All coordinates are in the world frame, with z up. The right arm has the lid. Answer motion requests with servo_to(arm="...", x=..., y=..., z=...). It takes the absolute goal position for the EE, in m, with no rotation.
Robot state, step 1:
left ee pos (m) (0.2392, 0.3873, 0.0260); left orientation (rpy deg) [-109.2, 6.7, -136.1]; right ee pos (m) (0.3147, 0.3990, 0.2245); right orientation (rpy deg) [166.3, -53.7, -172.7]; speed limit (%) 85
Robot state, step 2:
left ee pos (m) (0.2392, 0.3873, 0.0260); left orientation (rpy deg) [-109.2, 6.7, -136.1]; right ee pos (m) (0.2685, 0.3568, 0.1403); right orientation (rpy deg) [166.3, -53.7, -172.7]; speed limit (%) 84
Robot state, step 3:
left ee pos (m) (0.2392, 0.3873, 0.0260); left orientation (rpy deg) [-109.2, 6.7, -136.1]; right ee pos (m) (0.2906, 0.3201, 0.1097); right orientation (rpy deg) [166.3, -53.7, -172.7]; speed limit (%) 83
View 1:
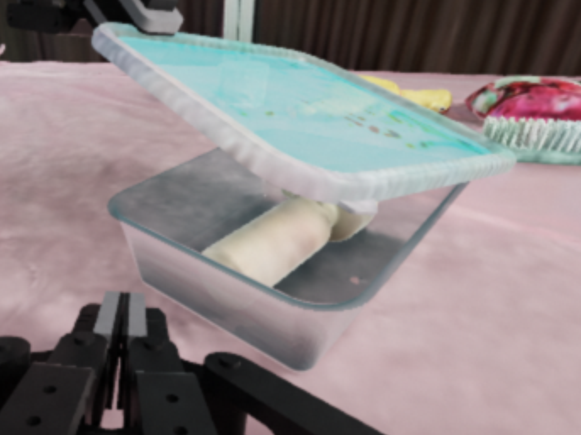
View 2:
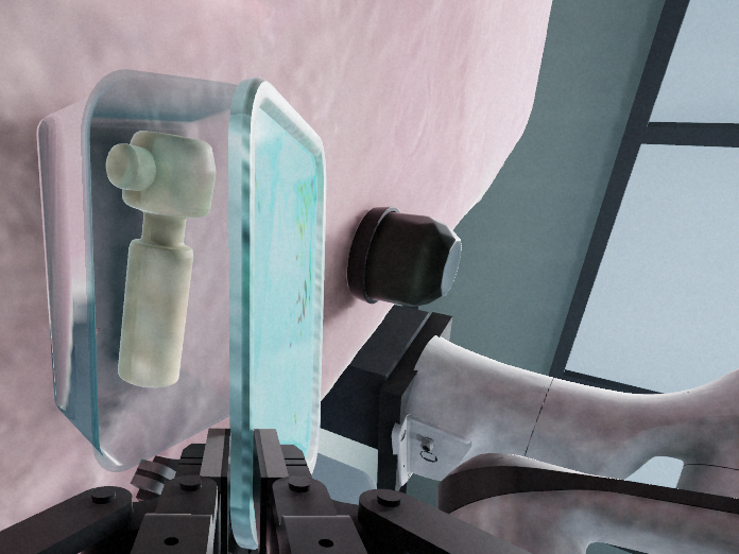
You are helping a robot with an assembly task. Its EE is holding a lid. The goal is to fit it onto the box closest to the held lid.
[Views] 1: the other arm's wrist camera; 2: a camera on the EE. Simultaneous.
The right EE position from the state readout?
(0.2906, 0.3201, 0.1097)

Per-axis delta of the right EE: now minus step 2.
(0.0221, -0.0367, -0.0306)

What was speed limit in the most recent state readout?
83%

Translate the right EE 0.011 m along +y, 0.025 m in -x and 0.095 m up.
servo_to(arm="right", x=0.2656, y=0.3311, z=0.2047)
